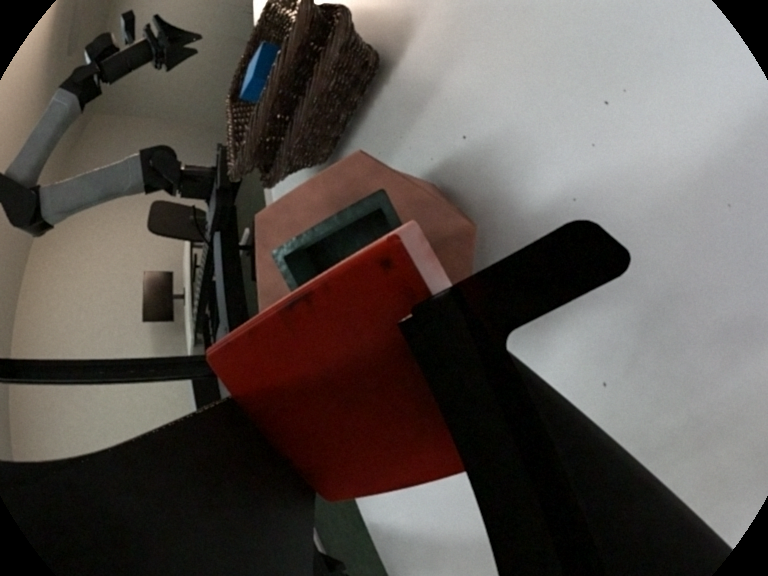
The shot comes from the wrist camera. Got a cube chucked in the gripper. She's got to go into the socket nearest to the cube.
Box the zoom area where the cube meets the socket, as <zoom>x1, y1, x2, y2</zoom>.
<zoom>210, 166, 620, 576</zoom>
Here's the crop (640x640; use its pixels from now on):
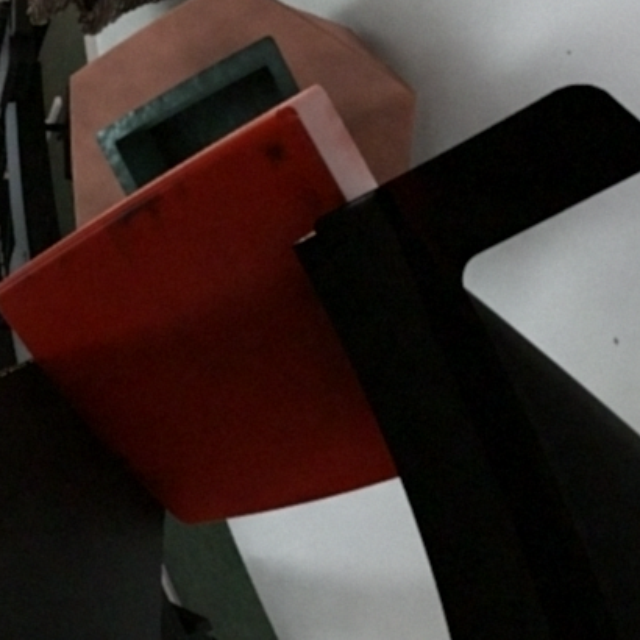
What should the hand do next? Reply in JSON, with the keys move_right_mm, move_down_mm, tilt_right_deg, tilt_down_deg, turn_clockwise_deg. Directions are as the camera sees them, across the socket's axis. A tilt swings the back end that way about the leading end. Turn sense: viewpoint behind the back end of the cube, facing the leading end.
{"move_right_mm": -18.7, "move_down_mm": -5.4, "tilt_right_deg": 0, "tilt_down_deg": 0, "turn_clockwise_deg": 4}
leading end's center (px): (277, 242)
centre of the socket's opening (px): (225, 182)
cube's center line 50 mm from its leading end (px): (217, 390)
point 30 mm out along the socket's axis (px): (192, 216)
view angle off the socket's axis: 20.3°
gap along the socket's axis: 29.0 mm
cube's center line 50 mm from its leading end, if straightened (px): (219, 389)
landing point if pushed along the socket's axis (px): (291, 204)
